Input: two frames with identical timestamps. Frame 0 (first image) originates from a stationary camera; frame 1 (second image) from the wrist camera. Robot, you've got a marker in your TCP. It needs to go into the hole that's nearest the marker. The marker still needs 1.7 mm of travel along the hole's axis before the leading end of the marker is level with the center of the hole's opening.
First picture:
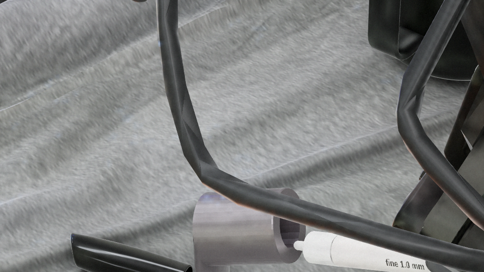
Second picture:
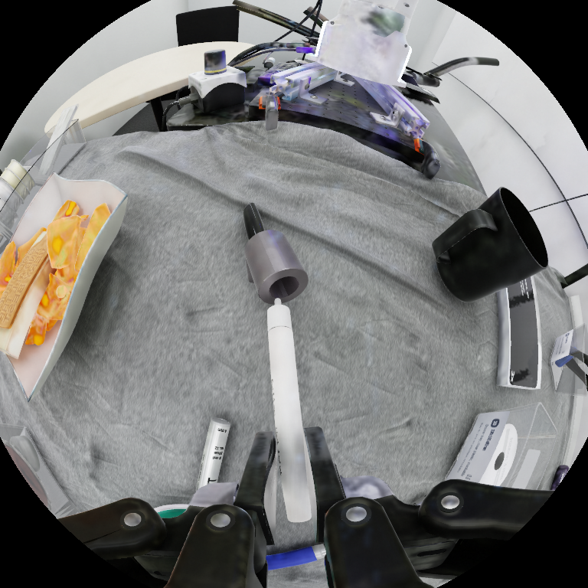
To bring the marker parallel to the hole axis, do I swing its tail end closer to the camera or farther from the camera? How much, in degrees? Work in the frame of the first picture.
14° farther
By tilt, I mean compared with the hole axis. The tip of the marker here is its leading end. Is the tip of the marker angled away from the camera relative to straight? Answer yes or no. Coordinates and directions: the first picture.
yes
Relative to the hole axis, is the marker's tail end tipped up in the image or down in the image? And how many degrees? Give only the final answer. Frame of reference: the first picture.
7° down
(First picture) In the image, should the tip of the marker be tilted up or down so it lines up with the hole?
down
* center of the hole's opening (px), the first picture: (289, 225)
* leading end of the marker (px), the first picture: (294, 244)
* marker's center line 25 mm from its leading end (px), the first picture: (348, 251)
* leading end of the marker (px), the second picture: (277, 298)
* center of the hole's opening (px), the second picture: (284, 287)
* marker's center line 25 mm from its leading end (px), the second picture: (280, 338)
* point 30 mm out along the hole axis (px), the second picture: (305, 335)
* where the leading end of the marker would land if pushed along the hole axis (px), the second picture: (276, 296)
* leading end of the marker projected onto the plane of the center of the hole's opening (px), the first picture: (290, 245)
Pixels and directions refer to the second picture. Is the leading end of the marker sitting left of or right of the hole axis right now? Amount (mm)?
6 mm left
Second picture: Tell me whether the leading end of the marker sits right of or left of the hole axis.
left
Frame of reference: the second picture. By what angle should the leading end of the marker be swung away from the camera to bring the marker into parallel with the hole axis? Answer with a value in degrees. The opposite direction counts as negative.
-7
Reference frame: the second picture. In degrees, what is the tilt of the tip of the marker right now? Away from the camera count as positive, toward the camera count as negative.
+7°
